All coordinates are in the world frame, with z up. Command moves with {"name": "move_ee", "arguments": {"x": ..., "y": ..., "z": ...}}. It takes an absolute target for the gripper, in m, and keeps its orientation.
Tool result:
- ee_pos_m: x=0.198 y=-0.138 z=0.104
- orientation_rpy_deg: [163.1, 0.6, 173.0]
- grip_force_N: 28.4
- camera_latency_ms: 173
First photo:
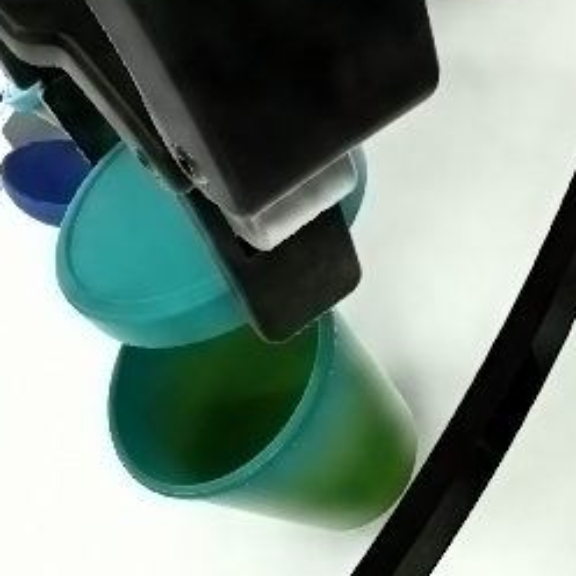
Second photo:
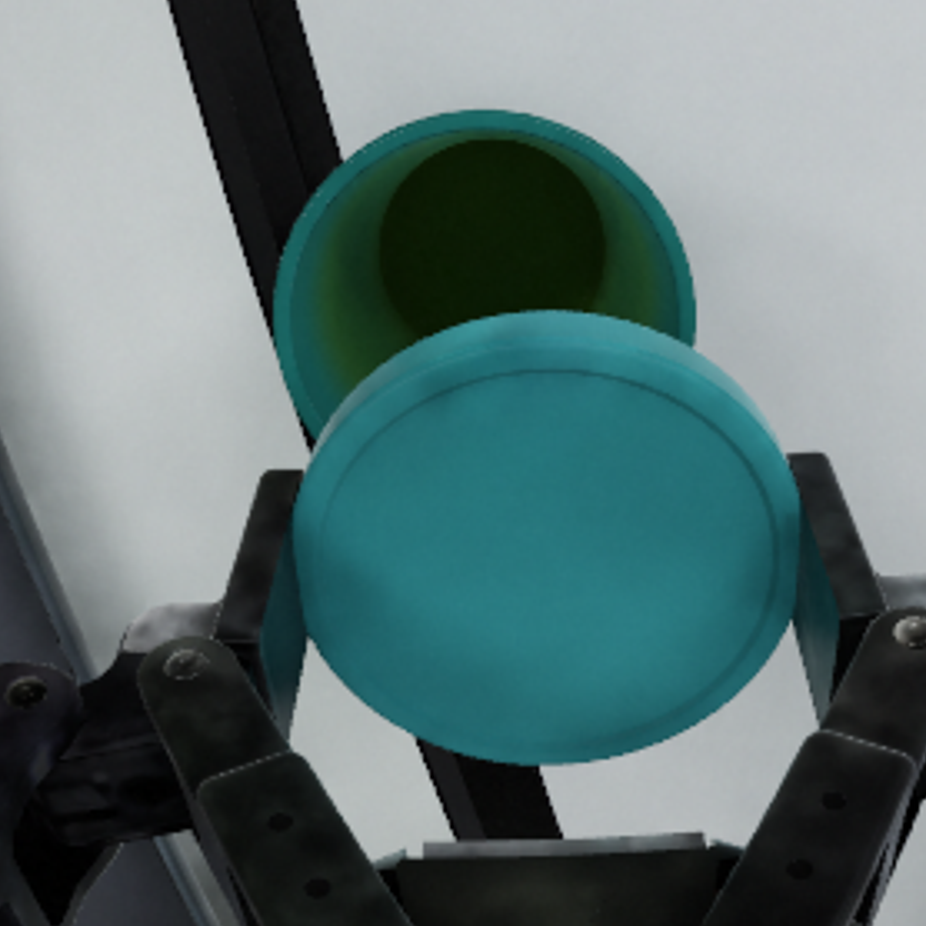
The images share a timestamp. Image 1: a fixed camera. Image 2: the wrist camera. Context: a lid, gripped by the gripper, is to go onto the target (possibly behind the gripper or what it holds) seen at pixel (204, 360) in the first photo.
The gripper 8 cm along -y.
{"name": "move_ee", "arguments": {"x": 0.198, "y": -0.218, "z": 0.104}}

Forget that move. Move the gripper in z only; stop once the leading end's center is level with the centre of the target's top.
{"name": "move_ee", "arguments": {"x": 0.198, "y": -0.138, "z": 0.084}}
